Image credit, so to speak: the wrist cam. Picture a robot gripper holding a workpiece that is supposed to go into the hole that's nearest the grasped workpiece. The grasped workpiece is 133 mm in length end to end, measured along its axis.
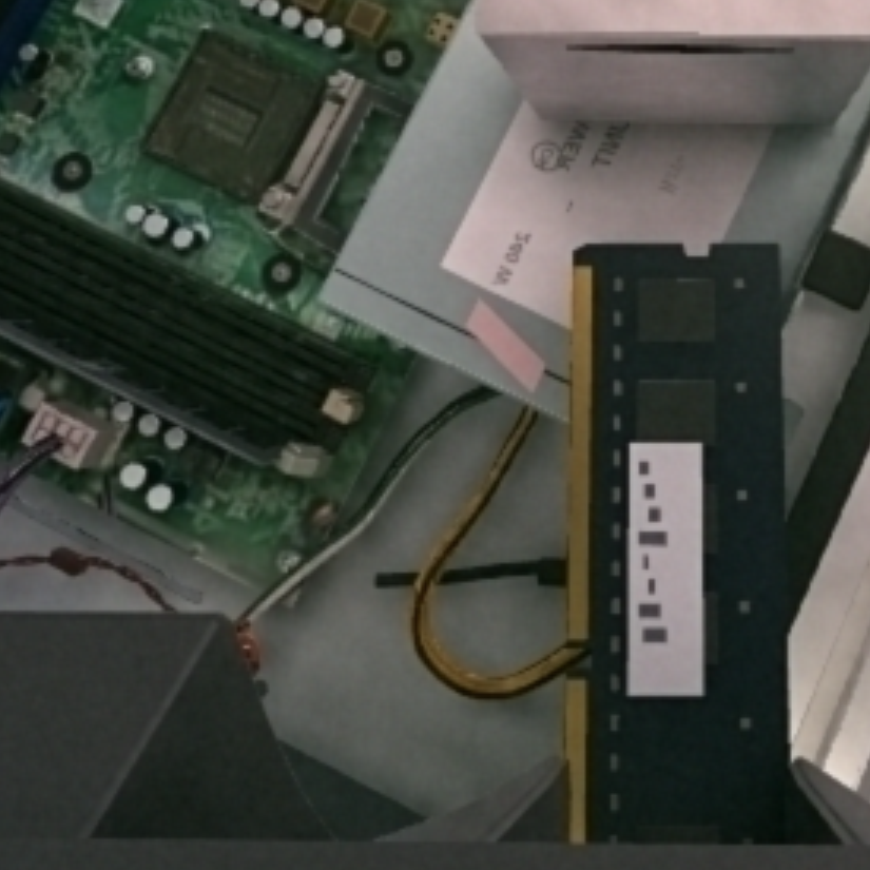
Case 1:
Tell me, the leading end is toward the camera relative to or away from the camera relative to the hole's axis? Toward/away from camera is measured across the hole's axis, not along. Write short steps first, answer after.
Leading end at (676, 243), hole at (679, 49)
Gap along the axis ≈ 25.3 mm
Pushed straight in, it lands at (679, 74)
Its miss has a component of 25.2 px away from the camera
Scale that way ≈ 1.71 px/mm
Offset = 25.2 / 1.71 = 14.7 mm
Answer: away
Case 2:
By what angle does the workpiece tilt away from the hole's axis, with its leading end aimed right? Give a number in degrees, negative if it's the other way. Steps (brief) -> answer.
Leading end at (676, 243)
50 mm back along its center line: (677, 607)
If it were straight, that would be at (669, 603)
The difference has a component of 7.4 px right
At about 7.26 px/mm, that's 7.4 / 7.26 = 1.0 mm
Its back end leans asin(1.0 / 50) = 1° that way, so its leading end points left
Answer: -1
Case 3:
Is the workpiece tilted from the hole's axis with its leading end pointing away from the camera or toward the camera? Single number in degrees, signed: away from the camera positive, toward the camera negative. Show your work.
Leading end at (676, 243)
50 mm back along its center line: (677, 607)
If it were straight, that would be at (669, 603)
The difference has a component of 4.3 px toward the camera
At about 1.77 px/mm, that's 4.3 / 1.77 = 2.4 mm
Its back end leans asin(2.4 / 50) = 3° that way, so its leading end points away from the camera
Answer: 3
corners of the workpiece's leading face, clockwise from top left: (573, 243), (779, 242), (779, 243), (574, 244)
